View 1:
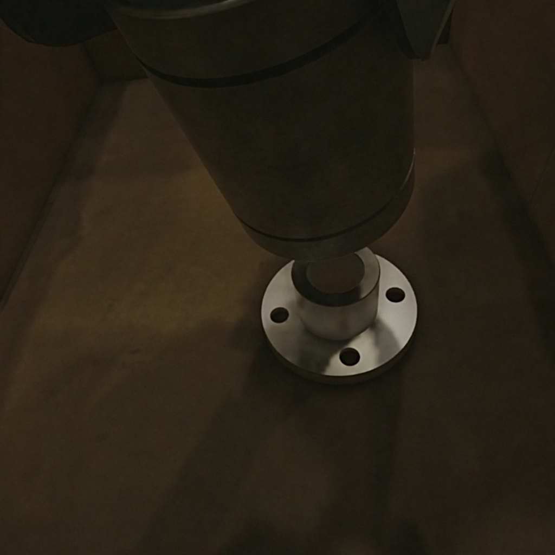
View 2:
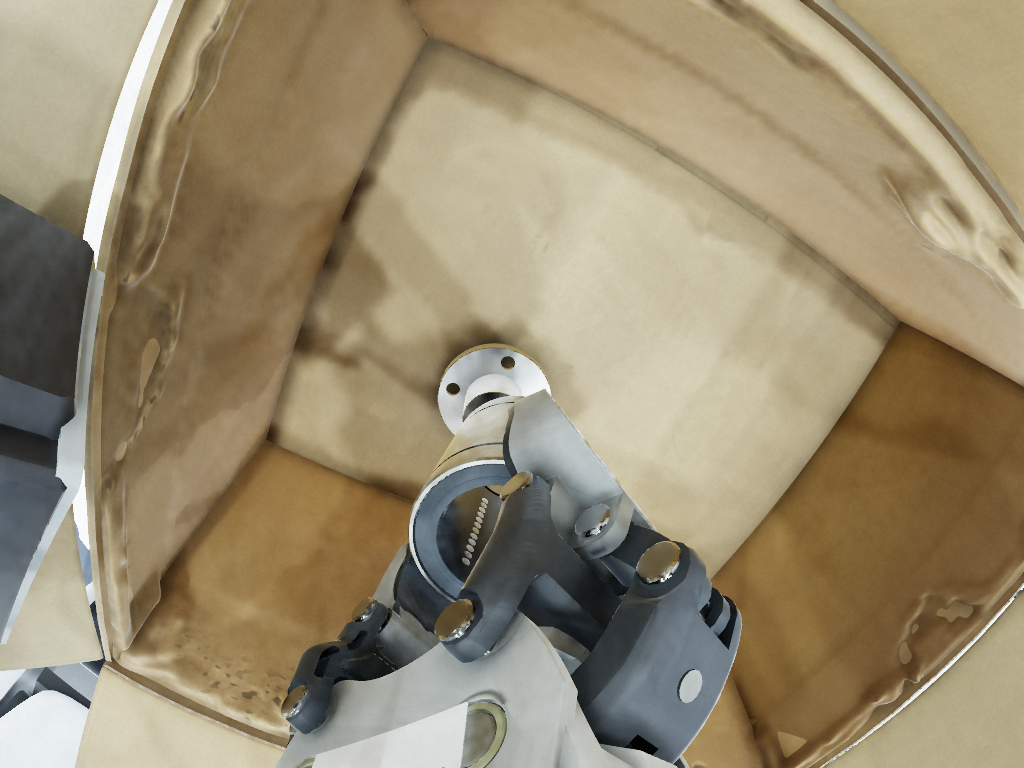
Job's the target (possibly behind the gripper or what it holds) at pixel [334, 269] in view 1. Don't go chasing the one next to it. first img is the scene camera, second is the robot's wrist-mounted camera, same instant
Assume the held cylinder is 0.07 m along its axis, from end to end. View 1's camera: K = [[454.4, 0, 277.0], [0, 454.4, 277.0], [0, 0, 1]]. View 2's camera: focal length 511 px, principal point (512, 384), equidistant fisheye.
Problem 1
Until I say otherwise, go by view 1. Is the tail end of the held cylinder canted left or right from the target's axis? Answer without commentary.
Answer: Left
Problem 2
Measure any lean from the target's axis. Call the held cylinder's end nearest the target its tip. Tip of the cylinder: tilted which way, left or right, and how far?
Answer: 8° to the right
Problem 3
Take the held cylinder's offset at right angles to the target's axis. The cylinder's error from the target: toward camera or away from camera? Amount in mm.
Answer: Away from camera, 9 mm.
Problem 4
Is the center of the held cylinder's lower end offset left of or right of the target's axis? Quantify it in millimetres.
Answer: 2 mm left
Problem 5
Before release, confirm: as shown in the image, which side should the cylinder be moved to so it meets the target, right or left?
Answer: Right
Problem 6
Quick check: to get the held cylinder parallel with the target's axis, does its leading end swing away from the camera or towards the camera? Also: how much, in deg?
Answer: 11° towards
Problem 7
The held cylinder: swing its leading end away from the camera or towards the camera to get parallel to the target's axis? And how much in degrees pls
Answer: 11° towards
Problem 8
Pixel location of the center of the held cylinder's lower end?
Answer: (321, 183)
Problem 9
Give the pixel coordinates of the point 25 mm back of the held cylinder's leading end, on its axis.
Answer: (301, 118)
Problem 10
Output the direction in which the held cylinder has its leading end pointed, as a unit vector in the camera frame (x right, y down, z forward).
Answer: [0.27, 0.44, 0.86]
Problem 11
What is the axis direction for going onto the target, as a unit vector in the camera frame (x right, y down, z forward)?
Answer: [0.14, 0.61, 0.78]
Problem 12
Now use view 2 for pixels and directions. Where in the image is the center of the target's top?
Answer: (494, 420)
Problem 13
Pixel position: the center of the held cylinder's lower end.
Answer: (516, 457)
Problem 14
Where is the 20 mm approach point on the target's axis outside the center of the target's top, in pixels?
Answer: (493, 443)
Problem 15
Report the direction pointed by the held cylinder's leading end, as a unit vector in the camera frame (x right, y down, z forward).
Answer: [0.08, -0.21, 0.98]
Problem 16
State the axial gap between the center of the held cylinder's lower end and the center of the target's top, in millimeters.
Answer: 28
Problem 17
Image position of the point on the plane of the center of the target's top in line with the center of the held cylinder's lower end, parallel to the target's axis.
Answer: (515, 424)
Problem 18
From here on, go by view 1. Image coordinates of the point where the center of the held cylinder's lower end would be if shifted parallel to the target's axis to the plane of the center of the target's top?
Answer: (326, 248)
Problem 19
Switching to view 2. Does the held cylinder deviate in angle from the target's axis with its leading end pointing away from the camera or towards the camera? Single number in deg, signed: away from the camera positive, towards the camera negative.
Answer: 12
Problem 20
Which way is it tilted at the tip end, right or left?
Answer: right
